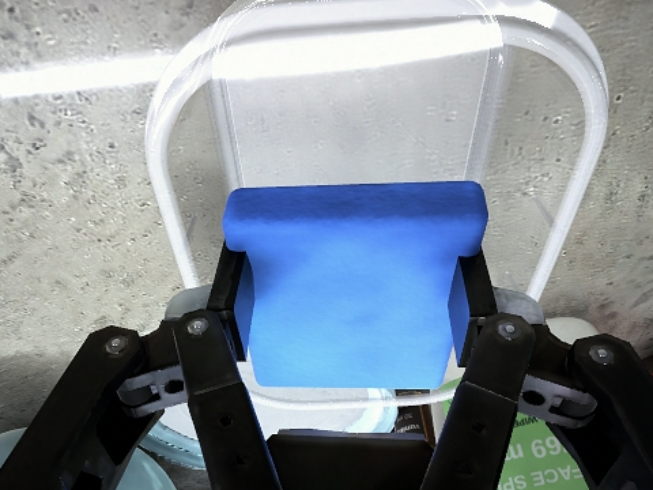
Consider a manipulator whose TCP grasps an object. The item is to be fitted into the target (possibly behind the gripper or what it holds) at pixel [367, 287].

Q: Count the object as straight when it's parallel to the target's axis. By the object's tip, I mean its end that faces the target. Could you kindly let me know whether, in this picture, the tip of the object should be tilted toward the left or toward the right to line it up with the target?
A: The tip should be tilted toward the left.
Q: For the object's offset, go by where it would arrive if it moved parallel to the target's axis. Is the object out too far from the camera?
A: No
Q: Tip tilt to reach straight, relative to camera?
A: 2° toward the camera.
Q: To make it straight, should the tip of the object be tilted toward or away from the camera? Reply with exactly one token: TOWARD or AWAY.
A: TOWARD
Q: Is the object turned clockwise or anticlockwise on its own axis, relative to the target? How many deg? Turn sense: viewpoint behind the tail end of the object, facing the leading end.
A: 0°
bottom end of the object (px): [349, 281]
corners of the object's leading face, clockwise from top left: [229, 173], [478, 177], [435, 359], [262, 351]
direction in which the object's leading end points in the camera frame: [0.08, -0.74, 0.67]
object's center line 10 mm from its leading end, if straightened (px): [351, 305]
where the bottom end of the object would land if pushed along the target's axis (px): [348, 270]
